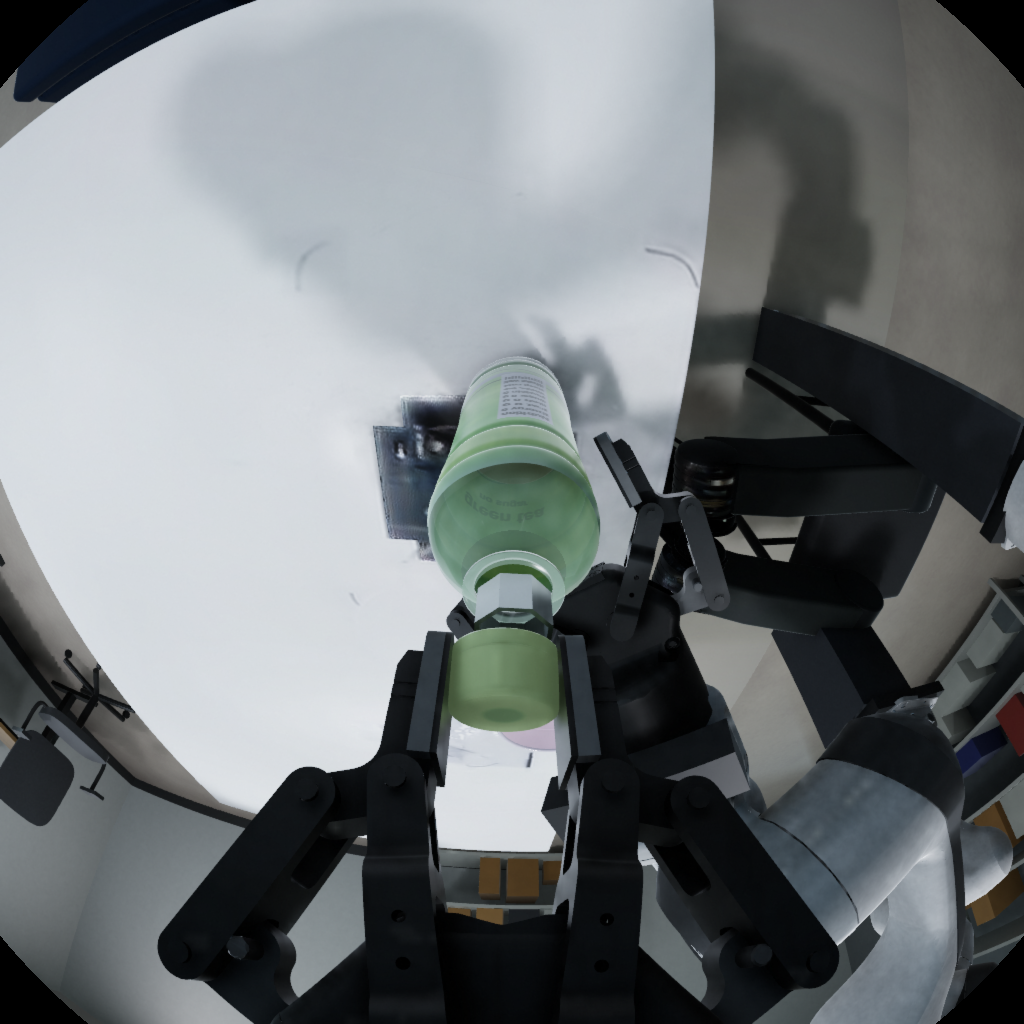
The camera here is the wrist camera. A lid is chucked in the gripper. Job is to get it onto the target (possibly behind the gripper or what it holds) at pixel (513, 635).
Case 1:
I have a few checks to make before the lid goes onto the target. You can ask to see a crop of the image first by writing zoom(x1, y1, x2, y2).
zoom(430, 600, 590, 760)
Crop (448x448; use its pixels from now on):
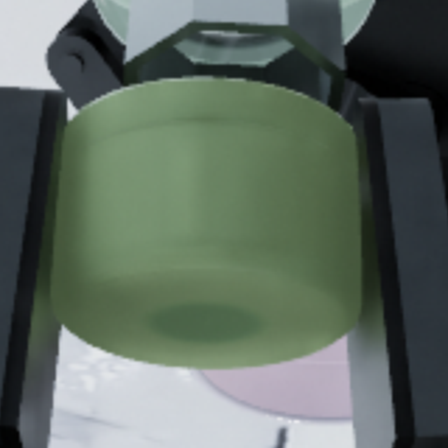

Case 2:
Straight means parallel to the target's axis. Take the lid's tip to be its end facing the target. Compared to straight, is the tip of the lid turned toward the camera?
Yes

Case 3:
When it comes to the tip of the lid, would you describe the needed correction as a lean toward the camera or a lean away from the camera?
Away
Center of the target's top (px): (232, 100)
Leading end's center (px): (209, 155)
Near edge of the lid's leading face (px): (210, 77)
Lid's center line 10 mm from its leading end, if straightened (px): (207, 235)
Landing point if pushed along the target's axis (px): (211, 100)
